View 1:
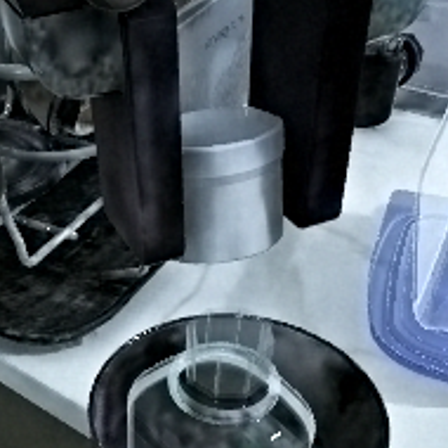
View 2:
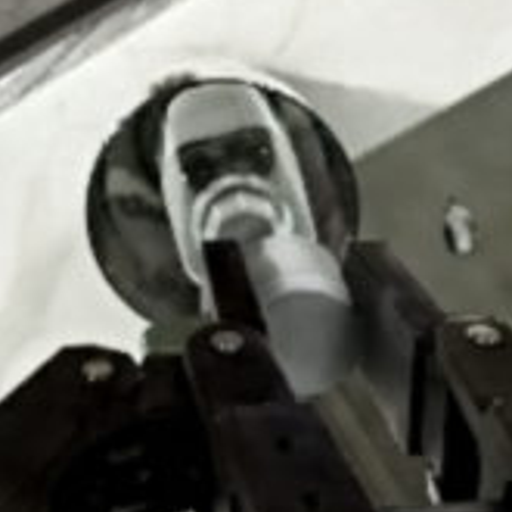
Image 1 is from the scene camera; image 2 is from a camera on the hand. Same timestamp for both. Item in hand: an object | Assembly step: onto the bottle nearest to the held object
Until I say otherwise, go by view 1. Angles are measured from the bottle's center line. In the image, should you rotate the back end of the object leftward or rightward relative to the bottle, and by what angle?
Rightward, 9°
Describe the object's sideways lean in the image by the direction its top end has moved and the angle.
Left, 9°
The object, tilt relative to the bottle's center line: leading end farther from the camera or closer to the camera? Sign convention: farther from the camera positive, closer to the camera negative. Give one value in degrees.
-8
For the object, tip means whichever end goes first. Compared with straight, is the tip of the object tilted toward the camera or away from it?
The tip is tilted 8° toward the camera.
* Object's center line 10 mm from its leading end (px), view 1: (213, 180)
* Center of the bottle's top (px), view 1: (230, 332)
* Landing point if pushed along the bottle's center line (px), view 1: (206, 336)
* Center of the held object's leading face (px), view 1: (217, 236)
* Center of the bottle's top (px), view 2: (246, 243)
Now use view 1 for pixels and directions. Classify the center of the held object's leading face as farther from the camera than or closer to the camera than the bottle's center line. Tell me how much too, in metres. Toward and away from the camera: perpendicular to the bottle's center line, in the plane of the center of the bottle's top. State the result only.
0.0022 m closer
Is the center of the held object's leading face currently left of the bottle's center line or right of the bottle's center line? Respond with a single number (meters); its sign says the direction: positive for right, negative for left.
-0.0047
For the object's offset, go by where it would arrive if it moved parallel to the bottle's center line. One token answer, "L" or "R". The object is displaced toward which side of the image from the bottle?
L
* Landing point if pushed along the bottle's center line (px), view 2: (269, 245)
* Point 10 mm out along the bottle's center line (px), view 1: (236, 291)
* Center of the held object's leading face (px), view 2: (282, 284)
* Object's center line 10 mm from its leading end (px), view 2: (292, 315)
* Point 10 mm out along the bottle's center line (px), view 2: (250, 259)
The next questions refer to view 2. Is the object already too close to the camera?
No
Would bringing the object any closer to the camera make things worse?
No
